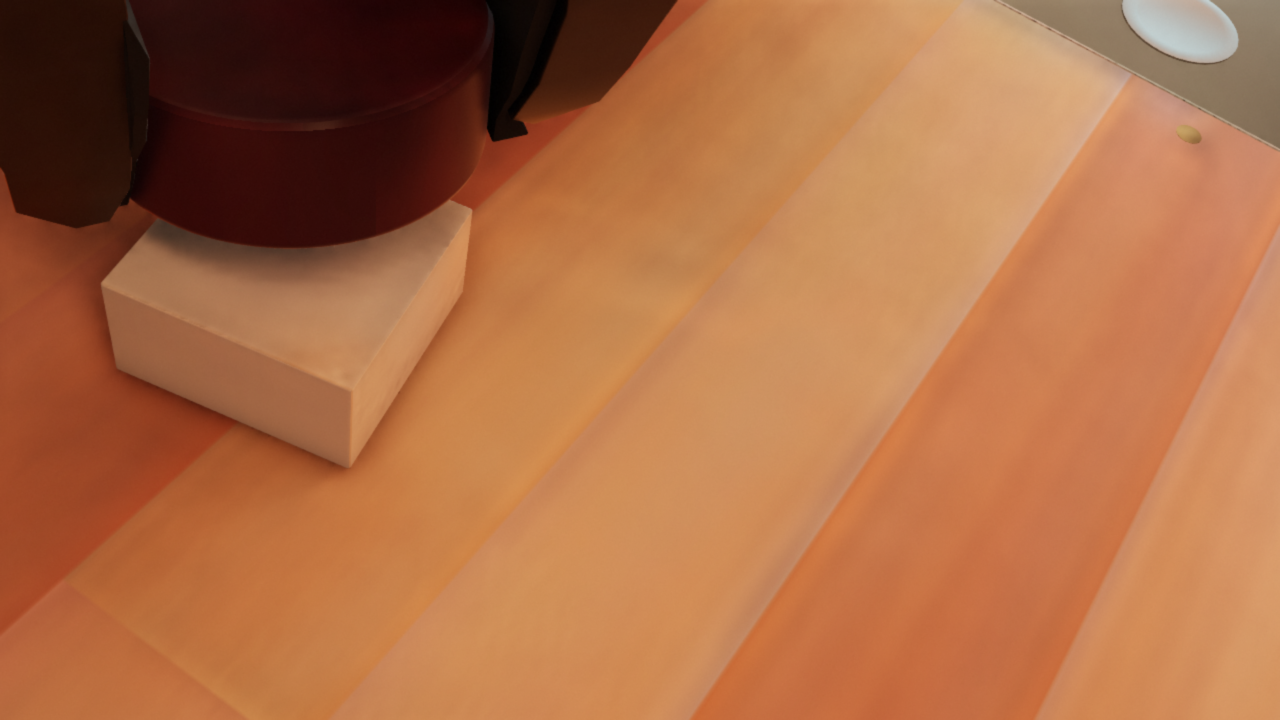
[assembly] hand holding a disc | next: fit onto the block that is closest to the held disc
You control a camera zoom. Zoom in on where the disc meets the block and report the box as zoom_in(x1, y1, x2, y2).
zoom_in(0, 0, 640, 640)
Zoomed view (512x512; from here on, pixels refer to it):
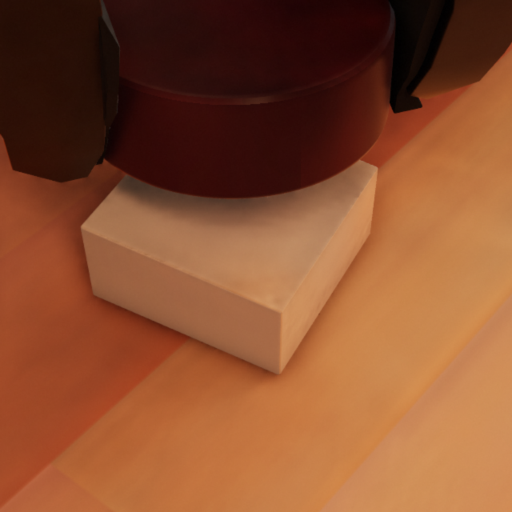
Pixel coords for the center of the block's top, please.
(236, 195)
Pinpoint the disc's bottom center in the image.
(237, 105)
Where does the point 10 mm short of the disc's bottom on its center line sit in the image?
(233, 41)
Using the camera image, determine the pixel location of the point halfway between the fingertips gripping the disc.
(225, 70)
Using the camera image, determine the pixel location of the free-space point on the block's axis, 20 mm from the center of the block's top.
(234, 87)
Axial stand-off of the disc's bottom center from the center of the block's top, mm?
10 mm
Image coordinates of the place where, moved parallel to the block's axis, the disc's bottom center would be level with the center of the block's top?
(238, 155)
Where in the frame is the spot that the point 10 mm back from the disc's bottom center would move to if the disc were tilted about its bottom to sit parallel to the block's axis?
(236, 48)
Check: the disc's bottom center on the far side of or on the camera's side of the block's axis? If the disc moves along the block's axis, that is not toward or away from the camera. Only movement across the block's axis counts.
far side
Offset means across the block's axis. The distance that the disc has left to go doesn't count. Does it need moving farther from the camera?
No.
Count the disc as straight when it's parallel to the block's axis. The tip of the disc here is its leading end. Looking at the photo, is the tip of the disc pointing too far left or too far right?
It's pointing too far right.
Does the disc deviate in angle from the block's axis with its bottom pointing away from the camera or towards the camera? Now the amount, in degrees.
8° towards
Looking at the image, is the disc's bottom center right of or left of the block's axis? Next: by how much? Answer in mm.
0 mm
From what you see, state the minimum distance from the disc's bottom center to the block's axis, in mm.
7
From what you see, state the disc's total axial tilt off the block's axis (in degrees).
8
